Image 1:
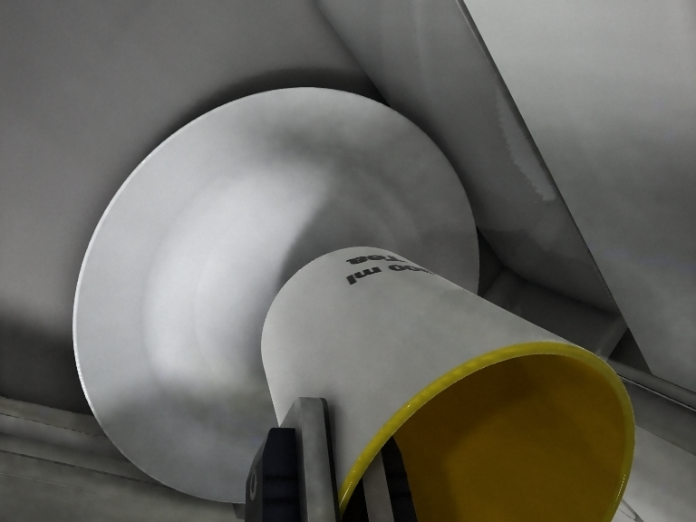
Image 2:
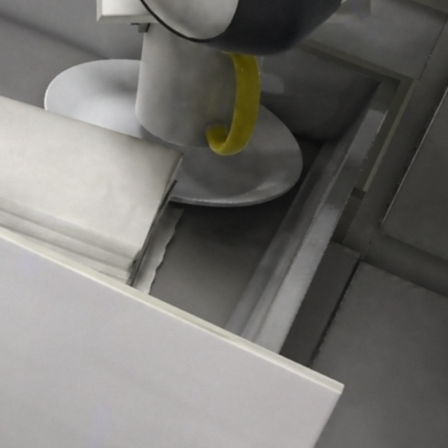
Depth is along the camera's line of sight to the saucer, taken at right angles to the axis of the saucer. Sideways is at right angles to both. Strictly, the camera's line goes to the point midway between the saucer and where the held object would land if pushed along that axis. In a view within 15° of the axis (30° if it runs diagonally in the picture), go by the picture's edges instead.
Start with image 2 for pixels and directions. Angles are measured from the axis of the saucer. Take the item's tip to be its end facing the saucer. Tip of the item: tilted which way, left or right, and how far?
7° to the right
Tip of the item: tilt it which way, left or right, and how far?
7° to the left
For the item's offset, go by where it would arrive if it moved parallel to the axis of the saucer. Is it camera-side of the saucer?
Yes.
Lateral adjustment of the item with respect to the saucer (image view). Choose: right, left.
Left
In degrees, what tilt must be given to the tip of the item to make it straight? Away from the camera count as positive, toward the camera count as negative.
-6°
